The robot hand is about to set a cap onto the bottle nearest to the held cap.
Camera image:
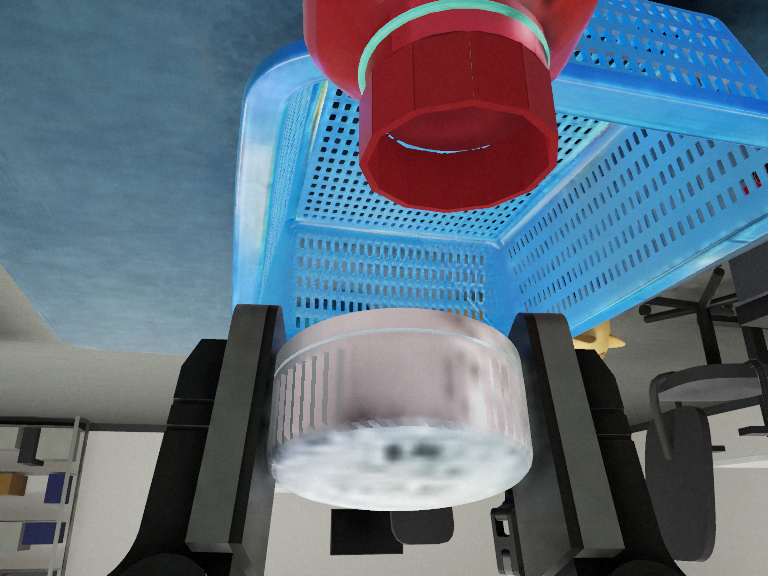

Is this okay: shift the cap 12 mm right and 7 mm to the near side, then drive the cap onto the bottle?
Not yet. Tilt the cap's back end 14.2 deg to the far side, pivoting on its leading end. Then make that move, and guide it straight on.
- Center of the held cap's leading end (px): [397, 375]
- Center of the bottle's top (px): [458, 165]
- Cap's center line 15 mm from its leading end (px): [399, 465]
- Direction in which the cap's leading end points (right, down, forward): [-0.01, -0.81, 0.58]
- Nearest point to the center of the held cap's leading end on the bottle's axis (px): [470, 362]
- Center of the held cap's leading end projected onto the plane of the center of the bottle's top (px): [393, 190]
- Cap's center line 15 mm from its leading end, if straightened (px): [398, 470]
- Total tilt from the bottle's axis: 14.2 deg
